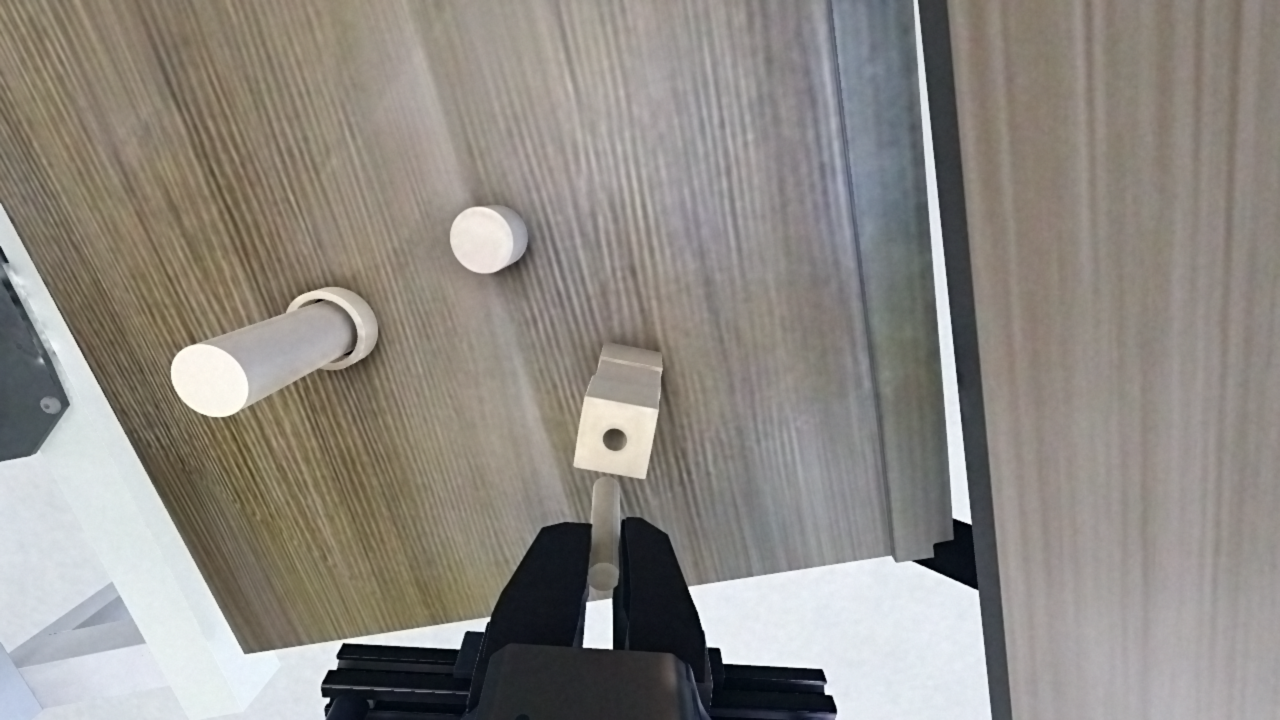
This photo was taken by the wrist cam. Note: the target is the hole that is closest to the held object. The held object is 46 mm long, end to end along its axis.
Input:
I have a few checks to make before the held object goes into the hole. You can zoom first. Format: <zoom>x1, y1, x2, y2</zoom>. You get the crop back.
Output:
<zoom>550, 410, 700, 560</zoom>
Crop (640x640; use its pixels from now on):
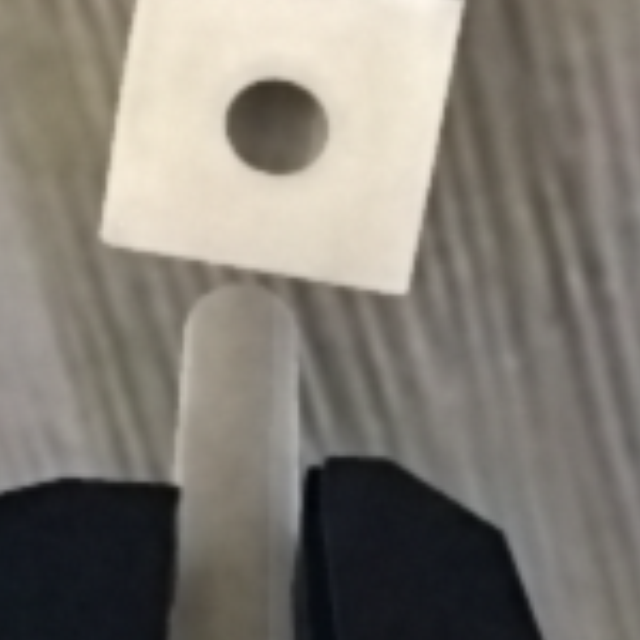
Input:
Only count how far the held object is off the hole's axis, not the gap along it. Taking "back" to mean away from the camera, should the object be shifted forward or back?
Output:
forward
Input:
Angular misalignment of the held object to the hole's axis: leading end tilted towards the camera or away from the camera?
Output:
away
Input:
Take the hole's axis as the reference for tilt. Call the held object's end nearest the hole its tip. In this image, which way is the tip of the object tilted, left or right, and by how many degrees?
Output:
Left, 3.7 degrees
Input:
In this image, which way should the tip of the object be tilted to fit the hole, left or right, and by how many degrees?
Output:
Right, 3.7 degrees
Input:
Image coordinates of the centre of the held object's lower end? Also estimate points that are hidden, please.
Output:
[240, 331]
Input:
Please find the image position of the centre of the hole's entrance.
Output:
[276, 127]
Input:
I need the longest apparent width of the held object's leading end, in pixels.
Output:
111 px
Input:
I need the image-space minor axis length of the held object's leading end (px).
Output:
99 px
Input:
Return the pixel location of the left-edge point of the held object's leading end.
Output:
[185, 324]
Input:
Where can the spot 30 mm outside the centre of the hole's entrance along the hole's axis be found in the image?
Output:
[249, 290]
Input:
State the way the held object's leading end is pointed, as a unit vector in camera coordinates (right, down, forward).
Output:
[-0.04, -0.27, 0.96]
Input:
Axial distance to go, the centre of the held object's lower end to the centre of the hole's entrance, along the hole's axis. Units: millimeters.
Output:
32.9 mm
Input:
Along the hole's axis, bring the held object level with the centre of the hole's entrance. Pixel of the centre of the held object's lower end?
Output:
[271, 147]
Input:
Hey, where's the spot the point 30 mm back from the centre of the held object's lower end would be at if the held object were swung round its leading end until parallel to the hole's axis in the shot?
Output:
[201, 563]
